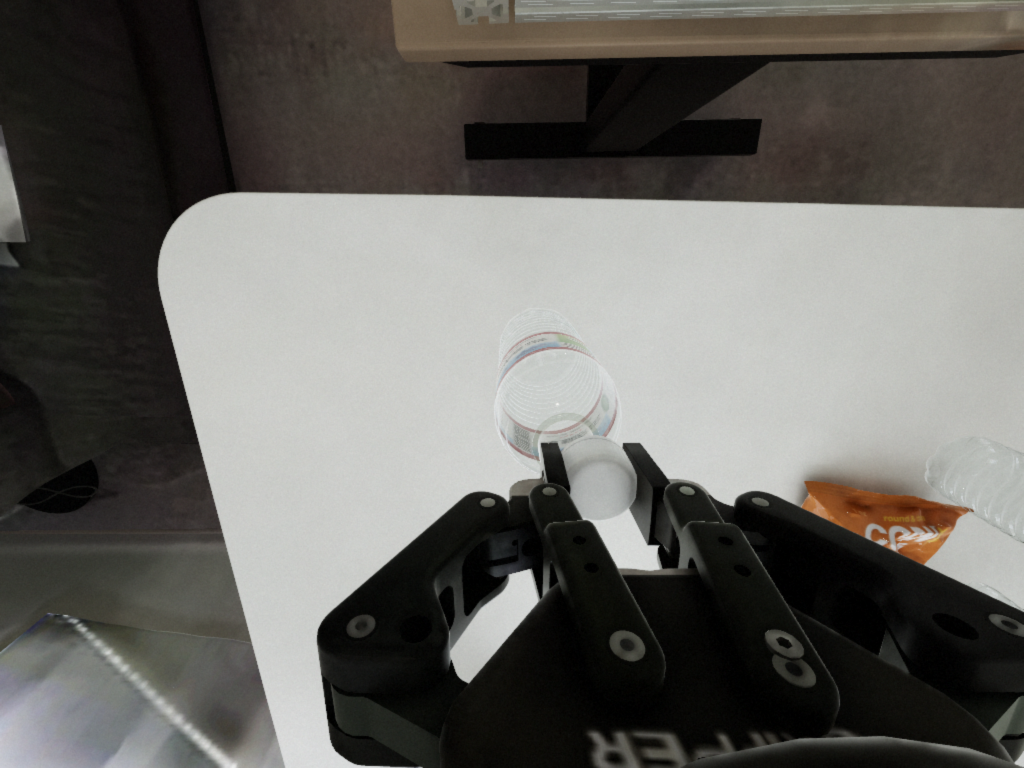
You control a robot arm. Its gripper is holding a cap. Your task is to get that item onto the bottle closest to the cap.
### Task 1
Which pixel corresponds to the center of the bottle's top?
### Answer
x=566, y=445
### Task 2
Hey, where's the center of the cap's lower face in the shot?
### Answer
x=591, y=468
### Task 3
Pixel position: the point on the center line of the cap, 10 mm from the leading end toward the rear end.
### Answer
x=596, y=482
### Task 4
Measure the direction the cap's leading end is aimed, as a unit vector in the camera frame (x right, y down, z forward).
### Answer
[0.00, -0.29, 0.96]
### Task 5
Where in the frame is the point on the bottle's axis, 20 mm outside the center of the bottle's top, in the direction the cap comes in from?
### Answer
x=573, y=470
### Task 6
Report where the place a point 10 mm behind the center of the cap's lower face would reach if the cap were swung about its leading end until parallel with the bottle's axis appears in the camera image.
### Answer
x=597, y=483
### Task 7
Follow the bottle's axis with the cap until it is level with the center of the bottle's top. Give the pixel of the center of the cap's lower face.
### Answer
x=583, y=446
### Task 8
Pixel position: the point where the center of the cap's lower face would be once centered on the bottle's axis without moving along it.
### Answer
x=572, y=468
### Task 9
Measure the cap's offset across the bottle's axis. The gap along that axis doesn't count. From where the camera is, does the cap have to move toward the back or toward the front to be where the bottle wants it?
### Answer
front
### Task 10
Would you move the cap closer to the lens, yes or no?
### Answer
Yes
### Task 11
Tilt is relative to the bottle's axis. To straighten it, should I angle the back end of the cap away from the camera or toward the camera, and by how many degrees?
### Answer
Away from the camera, 3 degrees
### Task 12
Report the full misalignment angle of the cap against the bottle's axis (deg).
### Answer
3°
